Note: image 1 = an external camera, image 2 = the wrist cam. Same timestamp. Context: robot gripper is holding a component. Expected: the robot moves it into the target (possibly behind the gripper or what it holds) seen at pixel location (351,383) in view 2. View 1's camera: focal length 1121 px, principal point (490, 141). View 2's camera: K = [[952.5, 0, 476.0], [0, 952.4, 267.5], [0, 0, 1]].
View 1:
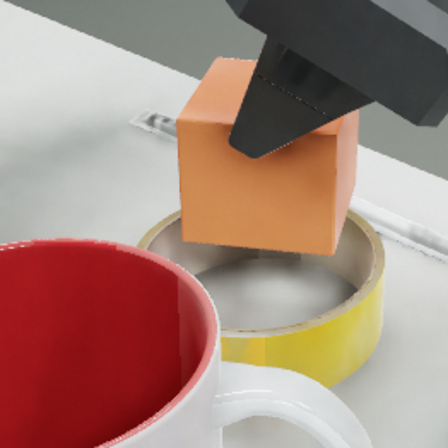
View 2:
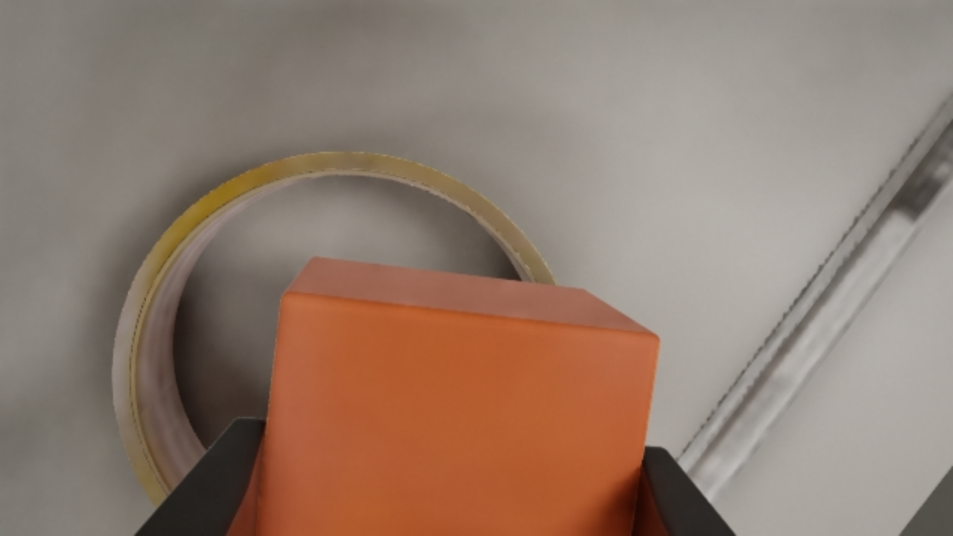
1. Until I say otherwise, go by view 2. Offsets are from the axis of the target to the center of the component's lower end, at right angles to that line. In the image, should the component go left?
Yes
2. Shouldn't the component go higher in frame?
Yes
